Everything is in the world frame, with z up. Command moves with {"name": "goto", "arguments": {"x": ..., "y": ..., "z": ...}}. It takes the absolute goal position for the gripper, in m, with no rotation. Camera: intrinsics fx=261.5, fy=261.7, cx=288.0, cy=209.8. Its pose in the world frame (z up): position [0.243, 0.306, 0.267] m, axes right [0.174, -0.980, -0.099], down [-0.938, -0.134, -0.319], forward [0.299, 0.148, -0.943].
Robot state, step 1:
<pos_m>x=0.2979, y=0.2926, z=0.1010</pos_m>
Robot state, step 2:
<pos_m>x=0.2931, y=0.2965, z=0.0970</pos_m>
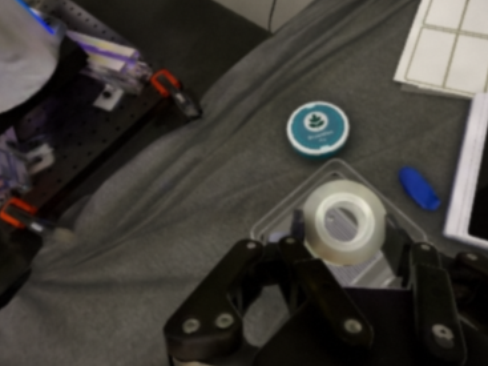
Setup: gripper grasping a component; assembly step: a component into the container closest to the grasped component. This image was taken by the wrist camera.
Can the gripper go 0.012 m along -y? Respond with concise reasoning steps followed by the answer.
Now at x=0.2931, y=0.2965, z=0.0970
Move by x=0.0000, y=-0.0120, z=0.0000
x: 0.2931 + 0.0000 = 0.2931
y: 0.2965 - 0.0120 = 0.2845
z: 0.0970 + 0.0000 = 0.0970
=> {"name": "goto", "arguments": {"x": 0.2931, "y": 0.2845, "z": 0.0970}}
